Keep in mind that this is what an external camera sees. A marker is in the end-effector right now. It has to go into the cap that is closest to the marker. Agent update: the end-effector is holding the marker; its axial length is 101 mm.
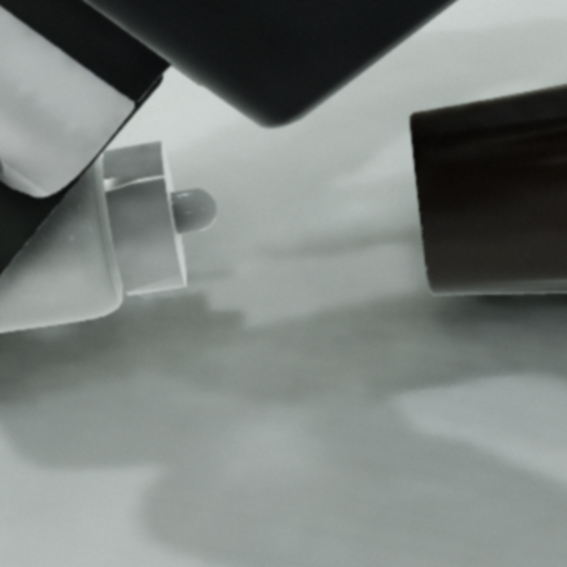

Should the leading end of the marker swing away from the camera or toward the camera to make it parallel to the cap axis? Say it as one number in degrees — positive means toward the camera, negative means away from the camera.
5.9
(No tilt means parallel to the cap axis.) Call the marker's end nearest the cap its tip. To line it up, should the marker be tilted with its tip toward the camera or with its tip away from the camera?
Tilt it 5.9° with its tip toward the camera.
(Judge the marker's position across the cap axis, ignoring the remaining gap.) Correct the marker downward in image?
Yes
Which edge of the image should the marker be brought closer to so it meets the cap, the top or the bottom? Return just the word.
bottom
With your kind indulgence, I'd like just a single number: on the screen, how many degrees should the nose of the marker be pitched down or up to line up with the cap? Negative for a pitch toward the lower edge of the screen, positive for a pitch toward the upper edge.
-3.0°
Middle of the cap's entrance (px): (419, 204)
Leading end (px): (217, 206)
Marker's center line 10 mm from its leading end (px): (107, 223)
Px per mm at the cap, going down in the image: 11.5
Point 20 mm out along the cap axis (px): (187, 228)
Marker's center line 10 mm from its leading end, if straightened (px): (107, 218)
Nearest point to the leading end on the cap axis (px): (221, 225)
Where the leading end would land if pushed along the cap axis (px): (417, 184)
